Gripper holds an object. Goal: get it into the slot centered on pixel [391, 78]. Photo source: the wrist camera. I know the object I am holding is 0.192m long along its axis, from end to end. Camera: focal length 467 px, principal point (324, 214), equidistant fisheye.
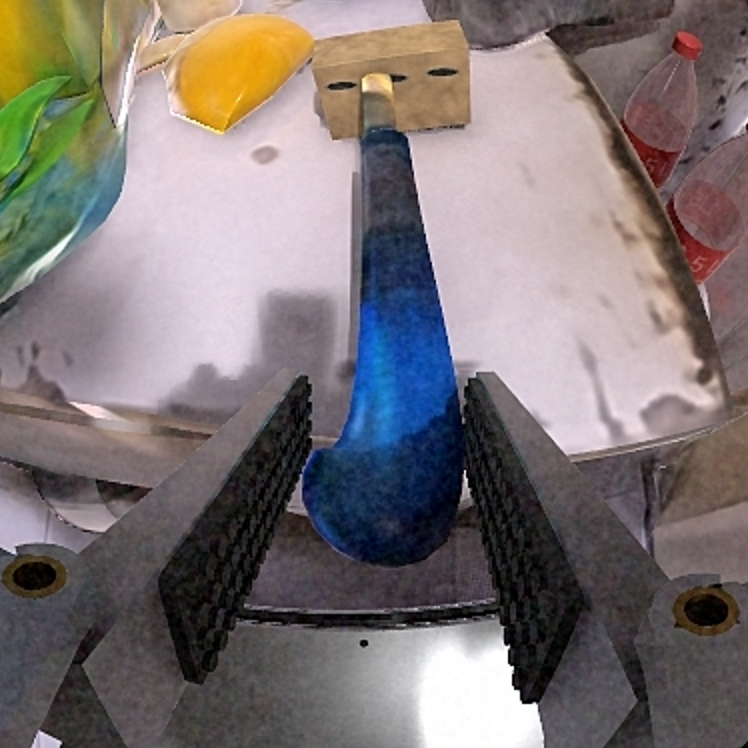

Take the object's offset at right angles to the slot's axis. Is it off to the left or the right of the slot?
left

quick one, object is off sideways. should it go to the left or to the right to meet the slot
to the right

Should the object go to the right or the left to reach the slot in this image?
The right

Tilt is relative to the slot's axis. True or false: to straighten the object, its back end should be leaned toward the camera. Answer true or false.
false

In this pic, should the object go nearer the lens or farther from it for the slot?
Farther

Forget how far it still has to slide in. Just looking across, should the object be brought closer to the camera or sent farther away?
farther away
